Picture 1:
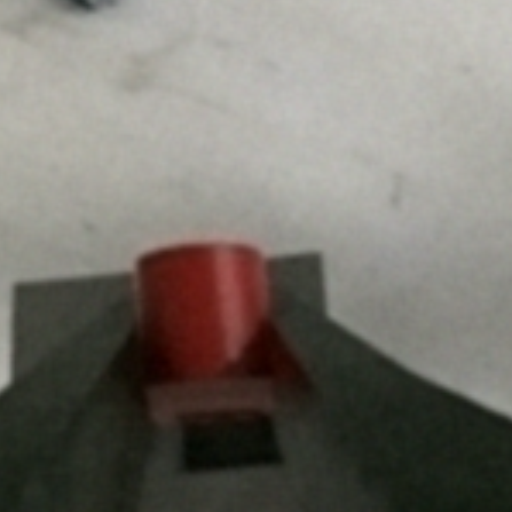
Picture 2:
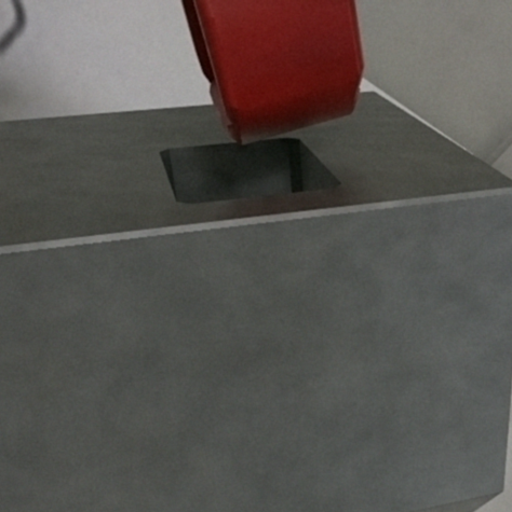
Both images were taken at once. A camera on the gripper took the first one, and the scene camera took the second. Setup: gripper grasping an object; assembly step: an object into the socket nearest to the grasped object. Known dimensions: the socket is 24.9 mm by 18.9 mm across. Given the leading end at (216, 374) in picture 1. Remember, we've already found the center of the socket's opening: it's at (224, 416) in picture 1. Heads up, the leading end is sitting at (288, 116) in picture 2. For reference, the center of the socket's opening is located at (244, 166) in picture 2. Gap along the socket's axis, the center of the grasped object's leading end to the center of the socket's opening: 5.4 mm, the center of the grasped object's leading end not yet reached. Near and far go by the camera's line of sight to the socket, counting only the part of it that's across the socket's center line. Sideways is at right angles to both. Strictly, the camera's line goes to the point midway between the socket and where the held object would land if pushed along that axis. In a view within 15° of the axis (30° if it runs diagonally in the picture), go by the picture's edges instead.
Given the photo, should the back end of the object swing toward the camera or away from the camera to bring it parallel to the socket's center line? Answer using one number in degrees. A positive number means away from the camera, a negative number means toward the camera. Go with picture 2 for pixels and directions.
9
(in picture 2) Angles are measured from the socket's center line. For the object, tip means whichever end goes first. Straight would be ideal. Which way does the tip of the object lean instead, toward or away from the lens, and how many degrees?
Away from the lens, 9°
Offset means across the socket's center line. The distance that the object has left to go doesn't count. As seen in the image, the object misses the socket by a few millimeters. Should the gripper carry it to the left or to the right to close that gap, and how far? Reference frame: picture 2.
To the left, 5.9 mm
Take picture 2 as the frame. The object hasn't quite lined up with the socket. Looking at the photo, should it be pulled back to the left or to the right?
It should be pulled back to the left.
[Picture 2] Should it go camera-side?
Yes.
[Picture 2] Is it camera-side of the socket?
No.
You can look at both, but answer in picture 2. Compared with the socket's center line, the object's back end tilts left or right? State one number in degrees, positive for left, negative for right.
9
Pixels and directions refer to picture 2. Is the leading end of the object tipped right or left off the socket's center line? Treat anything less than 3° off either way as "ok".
right
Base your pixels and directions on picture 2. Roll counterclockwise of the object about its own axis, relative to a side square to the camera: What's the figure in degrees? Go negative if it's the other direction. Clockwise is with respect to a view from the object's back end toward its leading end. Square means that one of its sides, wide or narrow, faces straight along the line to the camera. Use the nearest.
9
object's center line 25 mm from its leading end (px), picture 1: (210, 352)
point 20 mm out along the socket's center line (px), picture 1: (204, 384)
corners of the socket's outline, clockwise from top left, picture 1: (151, 370), (292, 356), (302, 462), (155, 475)
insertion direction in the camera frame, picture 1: [0.09, 0.52, 0.85]
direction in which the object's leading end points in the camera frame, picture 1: [-0.05, 0.37, 0.93]
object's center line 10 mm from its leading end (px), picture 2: (268, 30)
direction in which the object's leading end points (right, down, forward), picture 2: [0.14, 0.72, 0.67]
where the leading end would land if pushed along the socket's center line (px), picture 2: (291, 161)
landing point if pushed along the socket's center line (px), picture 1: (221, 383)
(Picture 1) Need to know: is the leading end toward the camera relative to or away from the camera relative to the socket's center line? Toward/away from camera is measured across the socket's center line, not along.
away
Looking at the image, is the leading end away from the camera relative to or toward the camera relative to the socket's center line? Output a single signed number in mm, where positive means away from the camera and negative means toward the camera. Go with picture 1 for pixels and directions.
5.5
